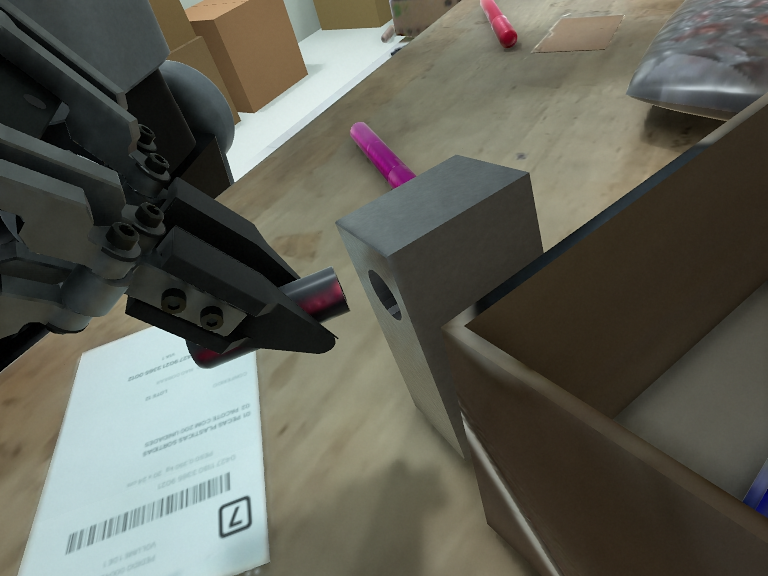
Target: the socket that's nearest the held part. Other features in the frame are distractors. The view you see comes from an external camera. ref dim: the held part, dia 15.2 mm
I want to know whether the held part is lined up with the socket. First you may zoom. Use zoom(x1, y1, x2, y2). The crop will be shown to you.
zoom(290, 200, 430, 340)
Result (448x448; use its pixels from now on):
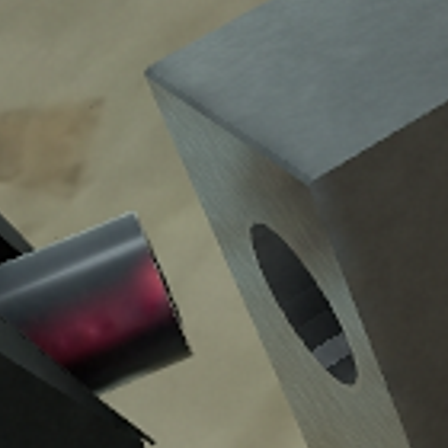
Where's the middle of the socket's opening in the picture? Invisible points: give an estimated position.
(302,304)
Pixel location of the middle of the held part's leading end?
(165,283)
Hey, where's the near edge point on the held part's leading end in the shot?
(160,280)
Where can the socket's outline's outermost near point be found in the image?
(324,294)
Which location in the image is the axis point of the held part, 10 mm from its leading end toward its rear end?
(69,322)
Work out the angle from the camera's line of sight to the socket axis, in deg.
76°
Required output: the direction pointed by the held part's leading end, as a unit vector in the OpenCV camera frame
[0.92, -0.38, 0.04]
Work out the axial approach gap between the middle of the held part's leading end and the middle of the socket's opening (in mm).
9.4 mm
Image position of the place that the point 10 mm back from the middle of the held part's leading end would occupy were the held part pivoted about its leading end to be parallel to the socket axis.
(76,336)
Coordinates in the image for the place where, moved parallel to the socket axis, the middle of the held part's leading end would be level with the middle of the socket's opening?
(246,235)
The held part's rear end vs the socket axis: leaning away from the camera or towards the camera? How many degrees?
Away, 12°
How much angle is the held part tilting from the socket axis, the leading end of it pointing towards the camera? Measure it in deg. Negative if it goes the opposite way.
12
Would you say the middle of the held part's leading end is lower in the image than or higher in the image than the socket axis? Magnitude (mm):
Higher, 8.6 mm
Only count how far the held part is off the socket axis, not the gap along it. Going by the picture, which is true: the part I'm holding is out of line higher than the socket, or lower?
higher
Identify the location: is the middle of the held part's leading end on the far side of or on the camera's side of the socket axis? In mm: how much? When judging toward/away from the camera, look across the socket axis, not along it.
Far side, 5.2 mm
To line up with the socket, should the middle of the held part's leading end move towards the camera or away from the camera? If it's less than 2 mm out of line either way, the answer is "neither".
Towards
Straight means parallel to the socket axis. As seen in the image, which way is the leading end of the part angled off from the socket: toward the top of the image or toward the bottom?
bottom
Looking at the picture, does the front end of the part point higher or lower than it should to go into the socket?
lower
